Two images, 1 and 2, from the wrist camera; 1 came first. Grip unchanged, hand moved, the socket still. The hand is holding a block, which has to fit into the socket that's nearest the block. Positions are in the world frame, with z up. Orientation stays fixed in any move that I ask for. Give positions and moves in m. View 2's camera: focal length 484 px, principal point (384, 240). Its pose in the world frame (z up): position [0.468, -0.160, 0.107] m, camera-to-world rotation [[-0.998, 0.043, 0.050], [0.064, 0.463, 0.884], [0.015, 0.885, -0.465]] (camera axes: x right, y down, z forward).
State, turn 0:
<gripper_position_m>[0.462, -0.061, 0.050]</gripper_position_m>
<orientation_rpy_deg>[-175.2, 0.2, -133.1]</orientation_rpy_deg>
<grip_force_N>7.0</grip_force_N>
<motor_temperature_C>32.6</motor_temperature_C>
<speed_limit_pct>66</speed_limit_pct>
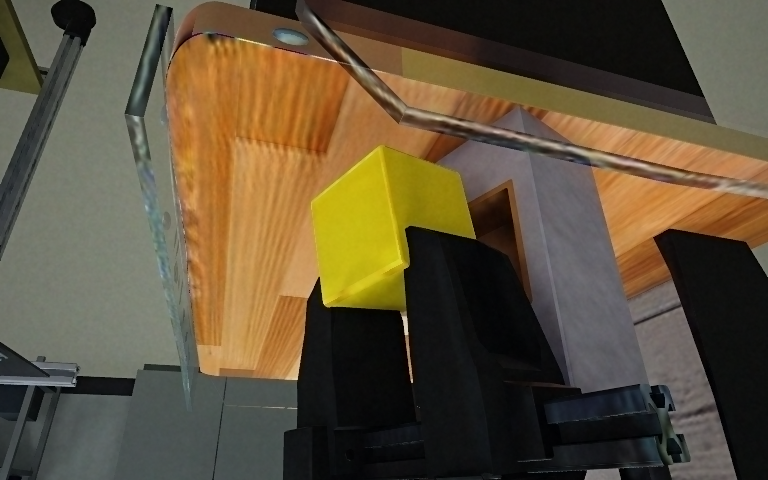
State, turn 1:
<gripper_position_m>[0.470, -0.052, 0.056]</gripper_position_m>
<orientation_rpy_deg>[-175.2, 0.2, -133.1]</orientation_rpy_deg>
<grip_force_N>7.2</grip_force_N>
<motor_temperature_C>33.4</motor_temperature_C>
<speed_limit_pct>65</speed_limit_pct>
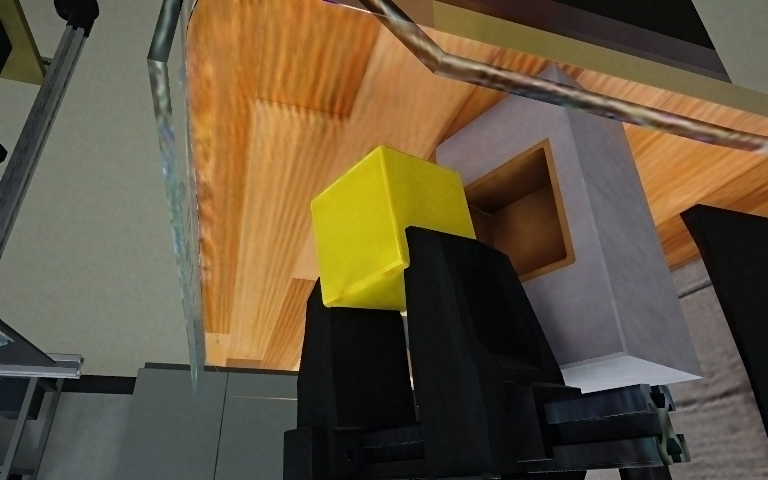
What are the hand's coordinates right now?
[0.470, -0.052, 0.056]
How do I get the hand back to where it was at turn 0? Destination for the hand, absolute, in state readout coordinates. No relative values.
[0.462, -0.061, 0.050]
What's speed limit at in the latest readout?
65%
